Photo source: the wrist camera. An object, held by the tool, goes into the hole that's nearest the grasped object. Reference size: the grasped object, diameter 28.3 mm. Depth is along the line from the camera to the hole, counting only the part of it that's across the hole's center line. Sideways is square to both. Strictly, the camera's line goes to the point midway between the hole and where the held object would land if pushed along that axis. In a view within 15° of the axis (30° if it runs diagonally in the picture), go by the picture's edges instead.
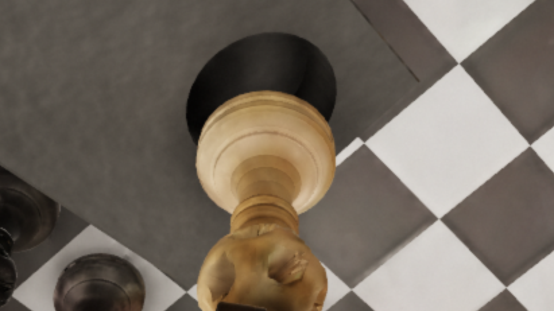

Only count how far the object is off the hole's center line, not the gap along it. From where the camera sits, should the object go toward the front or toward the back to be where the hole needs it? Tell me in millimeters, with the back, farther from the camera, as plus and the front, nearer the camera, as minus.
-3.6 mm
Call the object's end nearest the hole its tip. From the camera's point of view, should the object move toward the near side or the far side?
Toward the near side.
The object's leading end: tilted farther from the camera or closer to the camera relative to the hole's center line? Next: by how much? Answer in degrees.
Farther, 9°
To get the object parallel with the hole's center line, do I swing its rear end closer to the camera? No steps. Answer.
No
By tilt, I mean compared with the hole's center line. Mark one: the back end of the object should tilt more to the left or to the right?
right
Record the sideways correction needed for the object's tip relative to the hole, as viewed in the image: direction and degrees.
Left, 17°
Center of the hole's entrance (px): (264, 104)
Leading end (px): (267, 147)
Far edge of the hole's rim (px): (296, 156)
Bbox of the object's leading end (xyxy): [199, 88, 333, 202]
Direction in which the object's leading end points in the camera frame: [-0.09, -0.50, 0.86]
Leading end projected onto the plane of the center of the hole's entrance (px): (254, 126)
